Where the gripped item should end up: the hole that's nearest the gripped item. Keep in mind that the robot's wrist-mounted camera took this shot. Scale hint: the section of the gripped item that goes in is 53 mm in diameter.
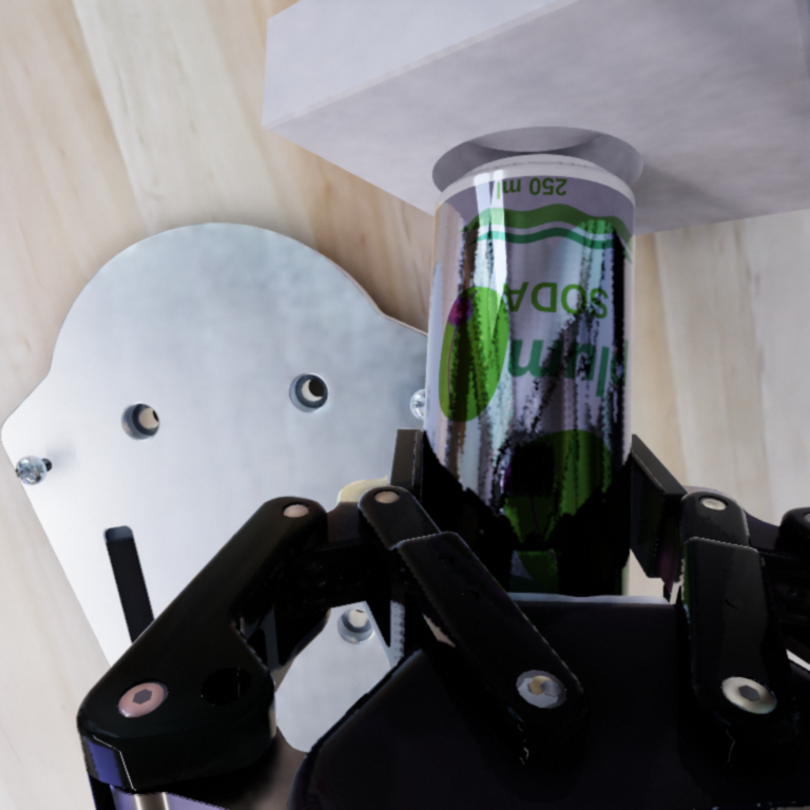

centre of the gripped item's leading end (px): (531, 194)
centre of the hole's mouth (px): (533, 177)
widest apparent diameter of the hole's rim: 211 px
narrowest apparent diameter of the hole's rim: 86 px
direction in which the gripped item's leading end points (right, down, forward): [0.05, -0.99, 0.10]
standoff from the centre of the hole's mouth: 3.3 mm
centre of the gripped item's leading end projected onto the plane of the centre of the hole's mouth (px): (532, 183)
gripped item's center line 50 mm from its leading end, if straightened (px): (524, 376)
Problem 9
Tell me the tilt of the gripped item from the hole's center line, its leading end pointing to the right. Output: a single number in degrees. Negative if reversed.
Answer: -0.3
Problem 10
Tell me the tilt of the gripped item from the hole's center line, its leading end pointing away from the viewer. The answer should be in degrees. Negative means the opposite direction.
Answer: 4.0
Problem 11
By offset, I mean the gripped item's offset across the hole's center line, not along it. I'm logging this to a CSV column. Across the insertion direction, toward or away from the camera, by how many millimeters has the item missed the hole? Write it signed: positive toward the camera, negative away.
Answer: -3.7
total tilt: 4.0°
